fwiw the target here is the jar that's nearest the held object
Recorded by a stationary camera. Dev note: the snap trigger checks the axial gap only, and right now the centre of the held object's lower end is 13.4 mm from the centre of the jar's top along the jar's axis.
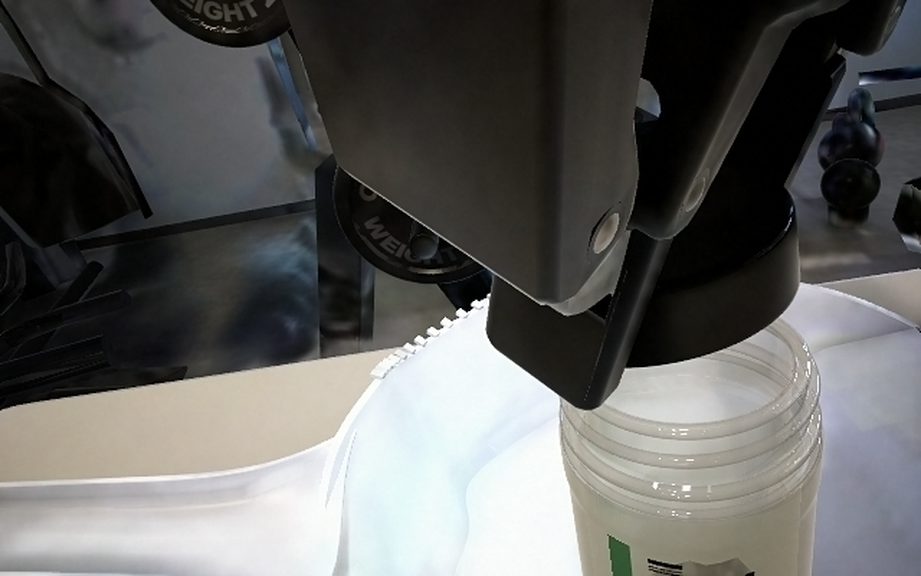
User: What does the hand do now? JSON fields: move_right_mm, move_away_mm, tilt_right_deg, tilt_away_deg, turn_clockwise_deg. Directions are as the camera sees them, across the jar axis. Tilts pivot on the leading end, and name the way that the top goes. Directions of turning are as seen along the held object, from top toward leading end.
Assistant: {"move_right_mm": 5.9, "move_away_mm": -1.8, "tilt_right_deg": 5, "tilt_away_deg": -1, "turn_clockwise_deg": 0}
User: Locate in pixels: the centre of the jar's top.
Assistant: x=681, y=351
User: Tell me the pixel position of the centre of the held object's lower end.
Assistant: x=644, y=284
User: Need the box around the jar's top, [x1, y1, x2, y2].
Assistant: [561, 289, 812, 431]
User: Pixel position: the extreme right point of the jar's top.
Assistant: x=812, y=348
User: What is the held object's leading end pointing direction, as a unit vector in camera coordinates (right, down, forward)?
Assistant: [0.25, 0.86, 0.45]
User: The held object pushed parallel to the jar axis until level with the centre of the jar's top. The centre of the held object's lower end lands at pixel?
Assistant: x=648, y=346
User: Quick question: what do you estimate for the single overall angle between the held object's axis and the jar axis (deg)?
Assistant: 5°
